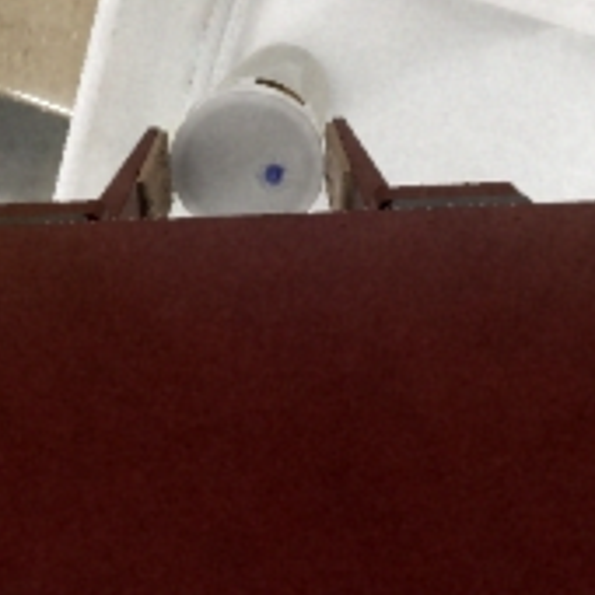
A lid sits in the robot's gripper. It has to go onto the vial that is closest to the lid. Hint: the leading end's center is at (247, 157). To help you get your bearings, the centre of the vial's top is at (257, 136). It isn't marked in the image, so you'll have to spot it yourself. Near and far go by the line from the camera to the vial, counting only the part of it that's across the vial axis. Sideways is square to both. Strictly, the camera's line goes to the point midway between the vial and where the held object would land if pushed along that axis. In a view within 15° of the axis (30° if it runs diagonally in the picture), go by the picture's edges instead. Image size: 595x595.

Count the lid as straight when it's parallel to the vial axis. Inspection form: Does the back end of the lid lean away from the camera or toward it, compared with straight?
The back end leans 8.5° toward the camera.
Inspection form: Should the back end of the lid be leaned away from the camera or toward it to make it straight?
The back end should be leaned 8.5° away from the camera.
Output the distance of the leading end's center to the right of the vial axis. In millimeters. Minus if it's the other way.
0.1
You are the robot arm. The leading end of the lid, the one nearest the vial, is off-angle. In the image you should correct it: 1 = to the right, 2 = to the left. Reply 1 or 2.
1
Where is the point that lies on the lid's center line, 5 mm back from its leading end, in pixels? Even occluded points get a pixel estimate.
(246, 162)
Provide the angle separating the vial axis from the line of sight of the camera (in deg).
23.1 degrees
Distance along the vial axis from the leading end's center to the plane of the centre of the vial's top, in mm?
Hard to tell from this far: probably 13 to 34 mm. A closer look would settle it.
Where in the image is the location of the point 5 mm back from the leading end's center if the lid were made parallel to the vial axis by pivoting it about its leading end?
(243, 163)
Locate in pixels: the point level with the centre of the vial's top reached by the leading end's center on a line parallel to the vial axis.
(258, 136)
